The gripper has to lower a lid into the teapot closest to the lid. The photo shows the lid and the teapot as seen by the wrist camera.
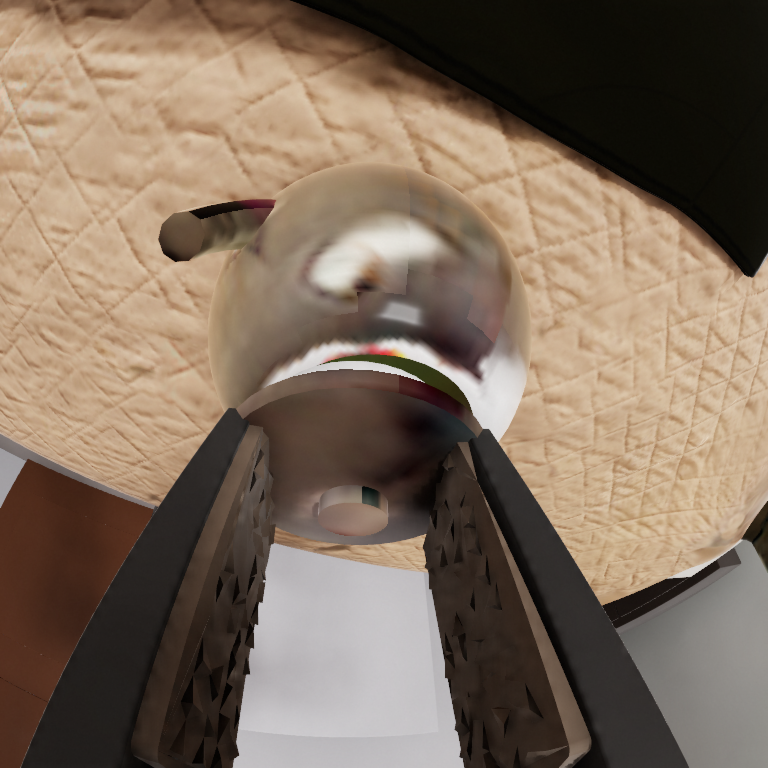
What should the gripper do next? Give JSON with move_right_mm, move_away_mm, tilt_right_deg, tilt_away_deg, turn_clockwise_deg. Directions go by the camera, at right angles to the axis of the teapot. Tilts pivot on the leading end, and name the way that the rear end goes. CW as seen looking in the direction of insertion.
{"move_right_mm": 3.0, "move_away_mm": 2.2, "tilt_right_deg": 1, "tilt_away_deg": -1, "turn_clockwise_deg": 0}
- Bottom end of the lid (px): (355, 437)
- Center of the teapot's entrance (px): (371, 439)
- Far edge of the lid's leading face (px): (357, 490)
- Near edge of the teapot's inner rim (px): (373, 353)
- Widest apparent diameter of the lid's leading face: 189 px
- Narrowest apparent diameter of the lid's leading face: 128 px
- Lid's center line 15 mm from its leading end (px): (353, 507)
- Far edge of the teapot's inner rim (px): (370, 496)
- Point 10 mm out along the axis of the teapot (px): (372, 481)
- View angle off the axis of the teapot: 48 deg
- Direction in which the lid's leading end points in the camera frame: [-0.02, -0.65, 0.76]
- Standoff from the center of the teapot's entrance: 1.6 mm
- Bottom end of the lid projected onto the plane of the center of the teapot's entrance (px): (355, 431)
